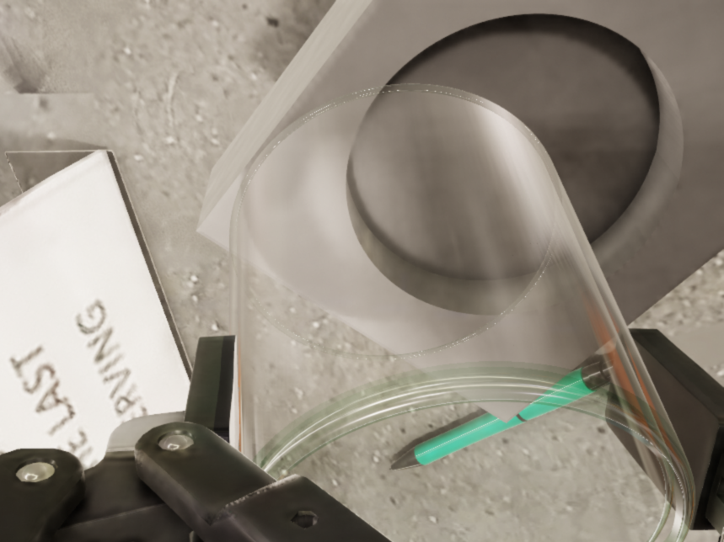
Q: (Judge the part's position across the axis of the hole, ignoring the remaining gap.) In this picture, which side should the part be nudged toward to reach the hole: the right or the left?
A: It should be nudged toward the right.
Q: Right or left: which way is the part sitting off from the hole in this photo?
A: left
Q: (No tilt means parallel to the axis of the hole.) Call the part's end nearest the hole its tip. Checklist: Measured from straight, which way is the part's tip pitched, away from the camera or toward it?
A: The tip is pitched 5° toward the camera.
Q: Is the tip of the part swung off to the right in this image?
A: No.
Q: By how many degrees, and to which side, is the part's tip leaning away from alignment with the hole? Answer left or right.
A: 2 degrees, left
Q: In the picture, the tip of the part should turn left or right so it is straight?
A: right
